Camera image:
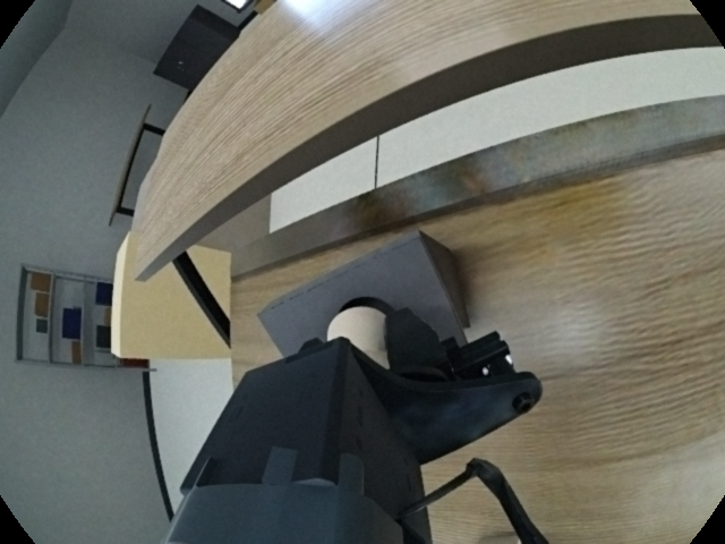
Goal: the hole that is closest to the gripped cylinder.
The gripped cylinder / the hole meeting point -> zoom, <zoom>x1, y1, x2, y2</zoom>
<zoom>290, 250, 430, 390</zoom>
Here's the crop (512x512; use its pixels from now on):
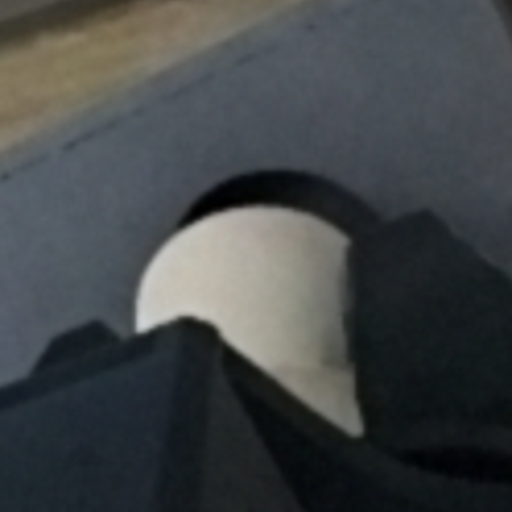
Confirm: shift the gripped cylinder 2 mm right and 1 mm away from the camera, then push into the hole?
No. Swing the gripped cylinder's back end 12.3° left and 3.9° toward the camera, pivoting on its leading end. Then make that move, and push it straight in.
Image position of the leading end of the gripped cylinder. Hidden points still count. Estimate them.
x=256, y=306
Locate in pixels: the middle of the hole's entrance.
x=282, y=279
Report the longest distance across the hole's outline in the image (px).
235 px
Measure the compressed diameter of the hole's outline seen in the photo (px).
207 px
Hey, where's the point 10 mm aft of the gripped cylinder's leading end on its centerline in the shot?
x=259, y=353
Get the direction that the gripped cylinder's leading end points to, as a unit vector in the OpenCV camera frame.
[-0.05, -0.39, 0.92]
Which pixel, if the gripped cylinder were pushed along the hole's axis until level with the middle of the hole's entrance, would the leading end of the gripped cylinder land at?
x=268, y=266
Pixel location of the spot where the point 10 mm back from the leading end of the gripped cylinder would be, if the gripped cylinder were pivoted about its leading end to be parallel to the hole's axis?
x=243, y=345
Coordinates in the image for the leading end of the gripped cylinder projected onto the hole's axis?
x=270, y=319
